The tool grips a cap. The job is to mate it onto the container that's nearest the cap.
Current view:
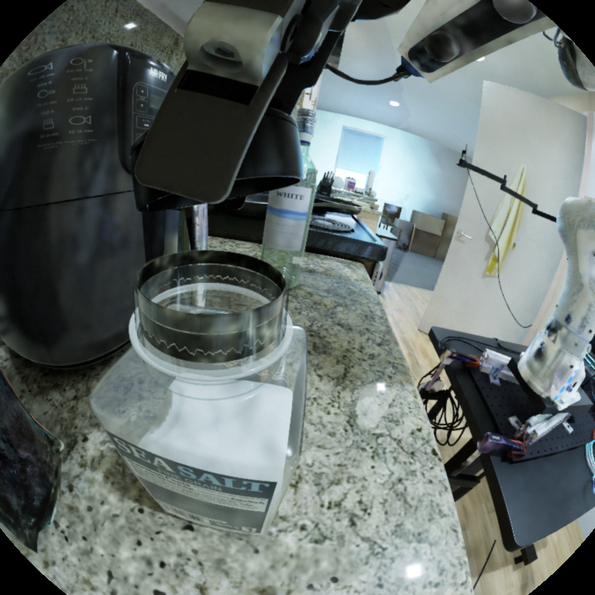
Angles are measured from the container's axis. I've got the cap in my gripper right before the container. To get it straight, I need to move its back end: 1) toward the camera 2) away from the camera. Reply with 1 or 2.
1
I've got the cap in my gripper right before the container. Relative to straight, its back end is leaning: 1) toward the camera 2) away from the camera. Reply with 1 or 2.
2
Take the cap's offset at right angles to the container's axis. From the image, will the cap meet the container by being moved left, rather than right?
Yes
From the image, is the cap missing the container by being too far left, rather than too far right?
No
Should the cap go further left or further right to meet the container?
left
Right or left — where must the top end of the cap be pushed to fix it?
It must be pushed to the right.
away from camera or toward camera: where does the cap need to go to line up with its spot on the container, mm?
toward camera, 13 mm
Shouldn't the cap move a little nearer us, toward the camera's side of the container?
Yes
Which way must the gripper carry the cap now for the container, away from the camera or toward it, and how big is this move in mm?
Toward the camera, 13 mm.
